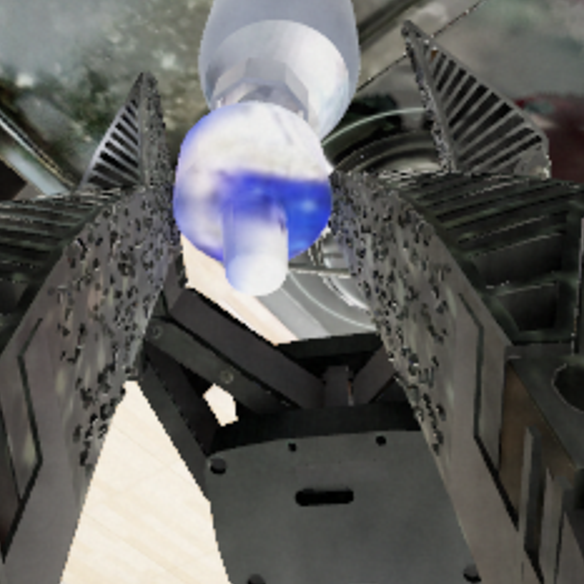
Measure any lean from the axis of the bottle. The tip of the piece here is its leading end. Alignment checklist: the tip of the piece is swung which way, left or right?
left

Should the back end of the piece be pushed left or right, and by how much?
Left, 6.0°

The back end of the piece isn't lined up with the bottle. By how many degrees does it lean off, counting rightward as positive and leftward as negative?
+6.0°
